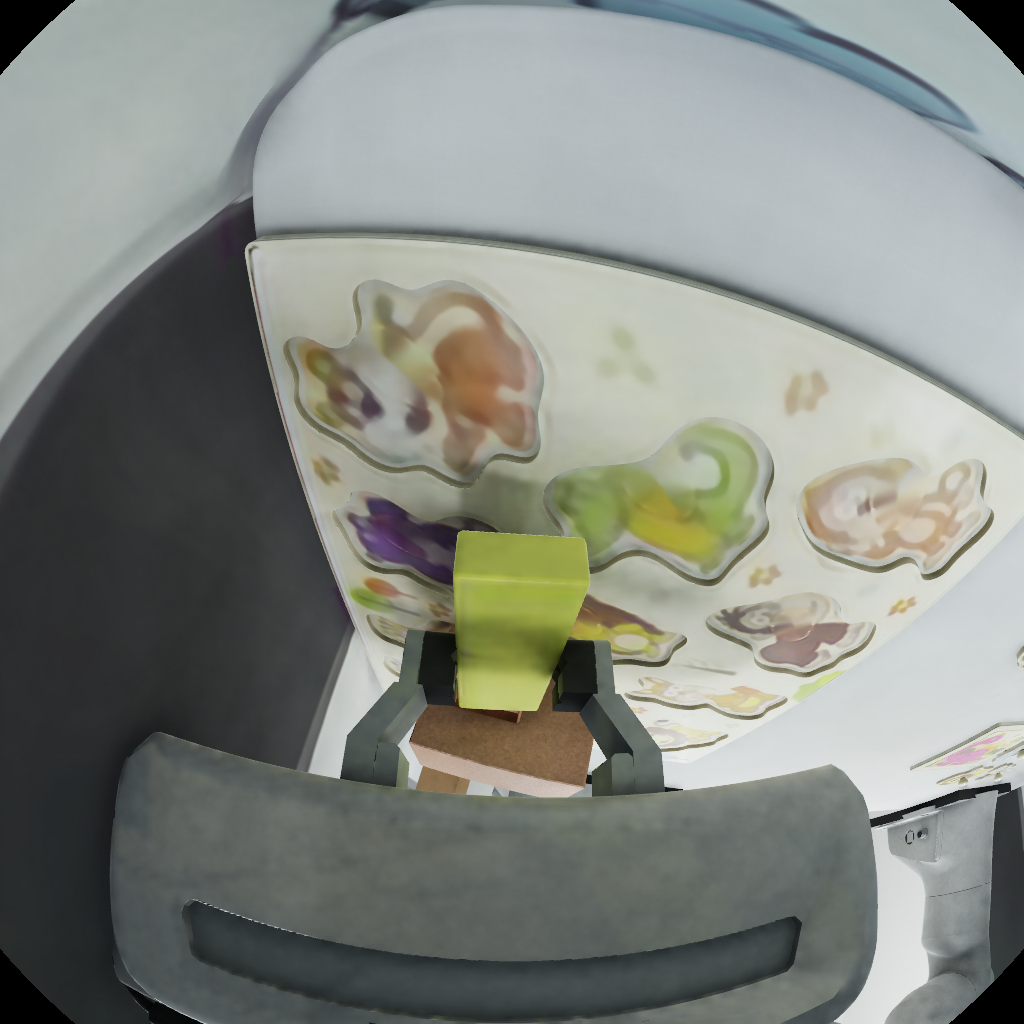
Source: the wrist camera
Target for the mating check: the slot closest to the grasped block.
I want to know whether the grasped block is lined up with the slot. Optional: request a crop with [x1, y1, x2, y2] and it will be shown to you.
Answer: [370, 530, 610, 770]
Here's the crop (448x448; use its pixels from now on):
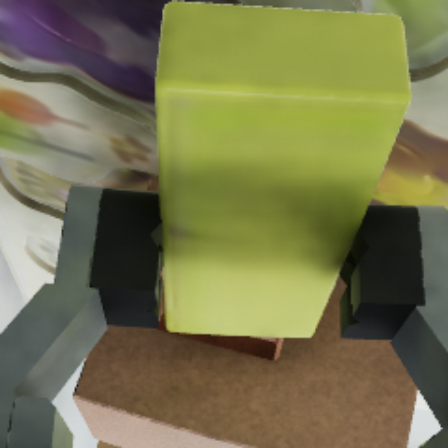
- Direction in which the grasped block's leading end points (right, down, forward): [-0.08, 0.67, 0.74]
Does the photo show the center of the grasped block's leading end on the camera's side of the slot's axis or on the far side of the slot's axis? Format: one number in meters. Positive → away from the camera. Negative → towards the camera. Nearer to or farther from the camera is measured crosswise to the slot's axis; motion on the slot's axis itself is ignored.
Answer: -0.0017
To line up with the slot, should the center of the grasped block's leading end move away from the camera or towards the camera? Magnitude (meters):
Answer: 0.0017 m away
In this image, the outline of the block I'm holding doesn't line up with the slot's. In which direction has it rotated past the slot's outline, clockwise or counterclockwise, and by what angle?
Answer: Counterclockwise, 13.1°.
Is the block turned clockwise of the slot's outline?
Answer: No.
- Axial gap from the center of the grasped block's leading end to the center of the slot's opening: 0.0131 m
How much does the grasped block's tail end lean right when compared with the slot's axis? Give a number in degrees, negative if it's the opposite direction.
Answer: -0.5
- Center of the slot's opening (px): (217, 315)
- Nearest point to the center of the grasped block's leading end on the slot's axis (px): (220, 295)
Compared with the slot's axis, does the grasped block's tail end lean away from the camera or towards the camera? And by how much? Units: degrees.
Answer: 0.9° away
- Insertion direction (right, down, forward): [-0.09, 0.66, 0.75]
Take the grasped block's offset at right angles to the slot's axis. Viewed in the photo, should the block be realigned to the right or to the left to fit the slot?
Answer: Left
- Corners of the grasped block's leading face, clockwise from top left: (169, 273), (312, 280), (313, 339), (165, 333)
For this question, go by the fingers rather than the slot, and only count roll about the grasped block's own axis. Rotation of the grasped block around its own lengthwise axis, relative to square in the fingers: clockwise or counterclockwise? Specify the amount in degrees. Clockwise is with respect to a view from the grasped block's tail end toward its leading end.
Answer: 0.7° counterclockwise
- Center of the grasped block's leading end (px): (240, 307)
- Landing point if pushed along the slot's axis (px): (236, 325)
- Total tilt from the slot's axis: 1.0°
